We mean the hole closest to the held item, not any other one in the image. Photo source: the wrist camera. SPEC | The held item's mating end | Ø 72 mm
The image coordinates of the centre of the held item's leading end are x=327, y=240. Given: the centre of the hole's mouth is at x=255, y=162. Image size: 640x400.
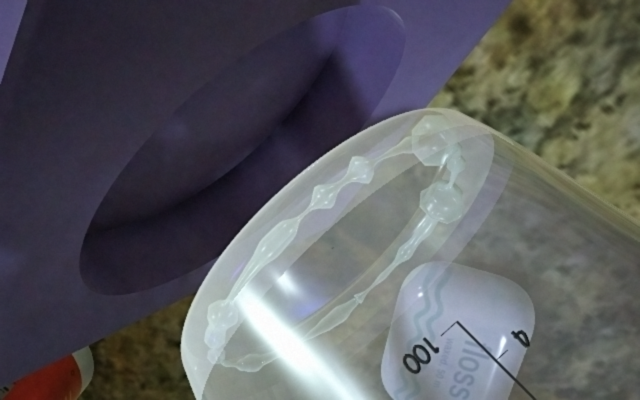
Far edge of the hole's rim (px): x=291, y=202
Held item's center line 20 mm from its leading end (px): x=399, y=320
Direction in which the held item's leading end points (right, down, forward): [-0.63, -0.68, 0.39]
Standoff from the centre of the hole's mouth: 19 mm
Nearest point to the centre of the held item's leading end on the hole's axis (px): x=322, y=237
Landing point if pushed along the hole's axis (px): x=263, y=167
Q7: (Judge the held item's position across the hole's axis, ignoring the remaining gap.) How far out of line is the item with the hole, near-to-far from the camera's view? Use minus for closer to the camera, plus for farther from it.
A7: +5 mm
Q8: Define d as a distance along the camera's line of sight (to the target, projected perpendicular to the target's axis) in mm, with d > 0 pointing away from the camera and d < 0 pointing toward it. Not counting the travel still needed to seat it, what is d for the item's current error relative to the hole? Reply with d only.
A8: 5
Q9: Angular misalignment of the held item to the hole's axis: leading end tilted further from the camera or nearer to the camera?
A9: Further
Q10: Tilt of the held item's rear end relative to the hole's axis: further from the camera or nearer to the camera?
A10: Nearer
